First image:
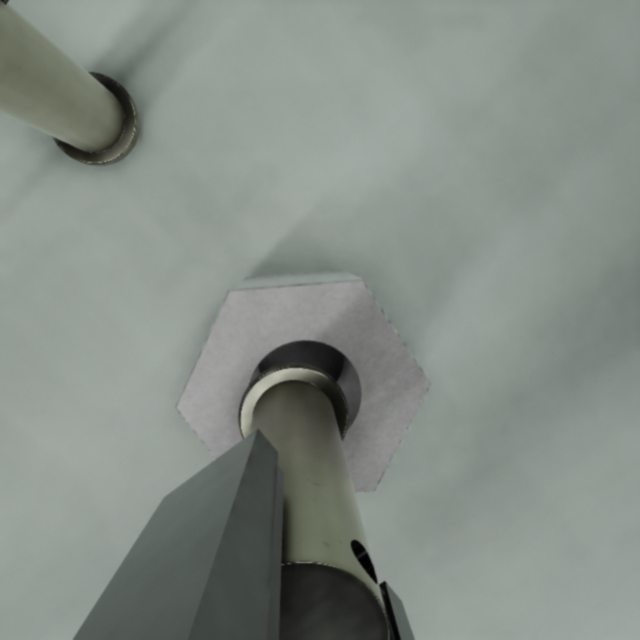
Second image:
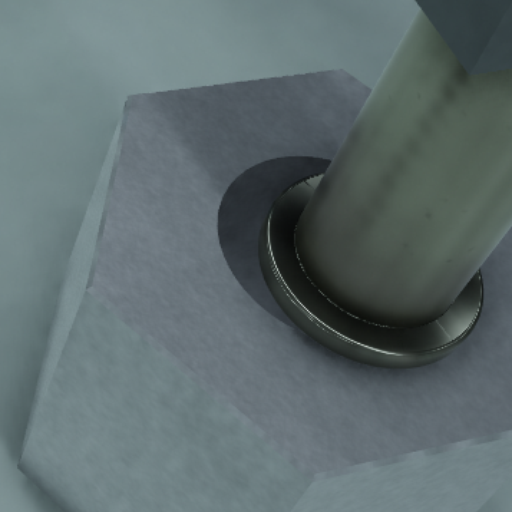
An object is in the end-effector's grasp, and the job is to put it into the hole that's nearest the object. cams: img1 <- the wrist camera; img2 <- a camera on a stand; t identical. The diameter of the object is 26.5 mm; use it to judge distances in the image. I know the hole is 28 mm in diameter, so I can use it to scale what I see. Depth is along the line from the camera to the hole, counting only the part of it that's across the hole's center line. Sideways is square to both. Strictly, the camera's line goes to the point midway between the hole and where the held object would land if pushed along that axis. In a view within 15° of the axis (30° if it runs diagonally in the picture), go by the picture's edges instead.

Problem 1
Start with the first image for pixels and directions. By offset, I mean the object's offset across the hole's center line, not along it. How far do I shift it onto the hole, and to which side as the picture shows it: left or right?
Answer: 3.1 mm to the right
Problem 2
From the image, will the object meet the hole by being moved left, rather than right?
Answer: No
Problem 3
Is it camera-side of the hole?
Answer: No.
